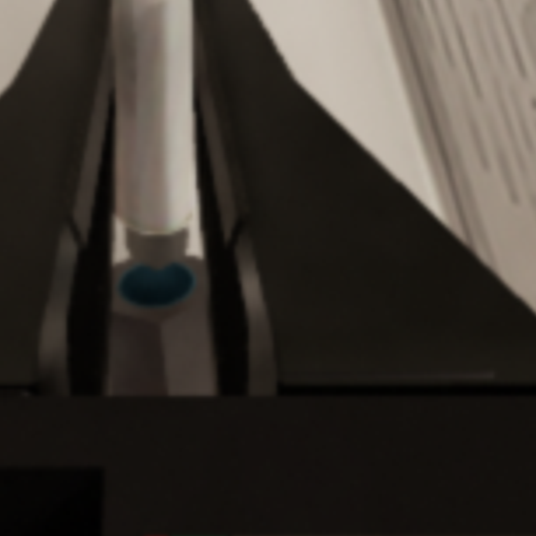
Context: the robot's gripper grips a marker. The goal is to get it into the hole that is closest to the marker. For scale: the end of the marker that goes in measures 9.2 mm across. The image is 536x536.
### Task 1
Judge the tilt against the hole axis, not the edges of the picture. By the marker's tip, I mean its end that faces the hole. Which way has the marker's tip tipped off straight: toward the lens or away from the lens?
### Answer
Away from the lens, by 15°.
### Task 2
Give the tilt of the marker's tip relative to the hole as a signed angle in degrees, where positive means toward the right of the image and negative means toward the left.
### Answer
-4°
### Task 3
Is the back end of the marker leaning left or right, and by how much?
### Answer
Right, 4°
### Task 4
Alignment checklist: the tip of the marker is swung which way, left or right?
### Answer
left
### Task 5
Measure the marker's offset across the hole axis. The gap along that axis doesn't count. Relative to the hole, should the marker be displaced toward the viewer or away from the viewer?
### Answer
Toward the viewer
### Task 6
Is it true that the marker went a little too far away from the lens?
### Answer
Yes
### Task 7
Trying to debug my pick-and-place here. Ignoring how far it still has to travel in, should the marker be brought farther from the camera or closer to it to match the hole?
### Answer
Closer
